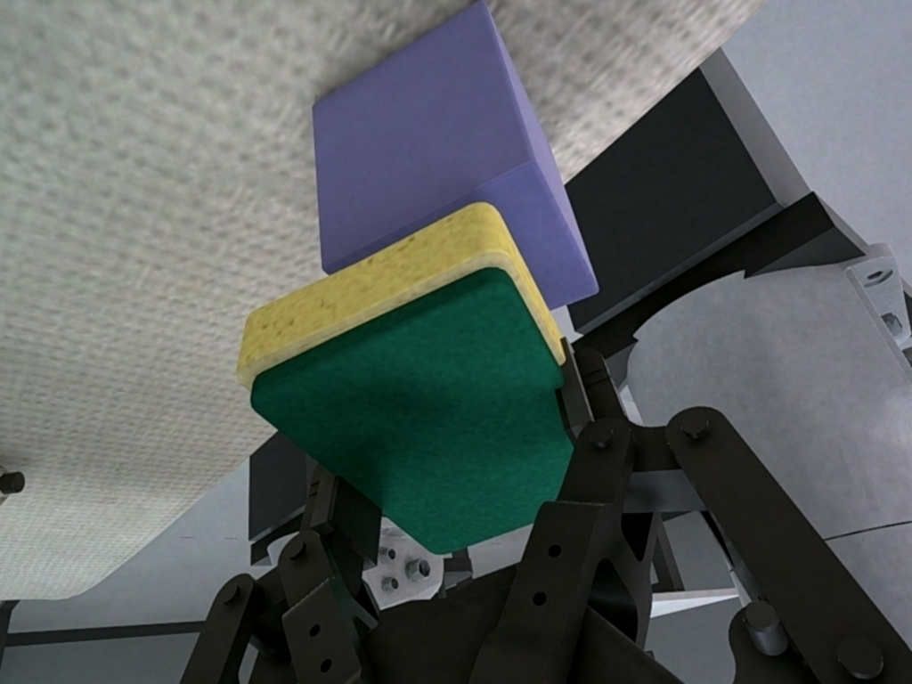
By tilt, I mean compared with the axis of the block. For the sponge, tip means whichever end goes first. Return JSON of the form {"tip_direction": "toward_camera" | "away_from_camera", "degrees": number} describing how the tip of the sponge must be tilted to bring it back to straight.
{"tip_direction": "toward_camera", "degrees": 15}
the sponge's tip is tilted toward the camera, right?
no
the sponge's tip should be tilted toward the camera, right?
yes
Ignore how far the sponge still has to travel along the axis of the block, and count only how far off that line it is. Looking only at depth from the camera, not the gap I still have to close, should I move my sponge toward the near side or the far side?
Toward the near side.
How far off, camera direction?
5 mm too far from the camera.
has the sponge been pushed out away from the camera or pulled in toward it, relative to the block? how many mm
pushed out away from the camera, 5 mm
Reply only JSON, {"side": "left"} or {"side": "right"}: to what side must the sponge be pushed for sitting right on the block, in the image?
{"side": "right"}
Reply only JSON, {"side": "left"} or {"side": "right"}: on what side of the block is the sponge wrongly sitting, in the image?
{"side": "left"}
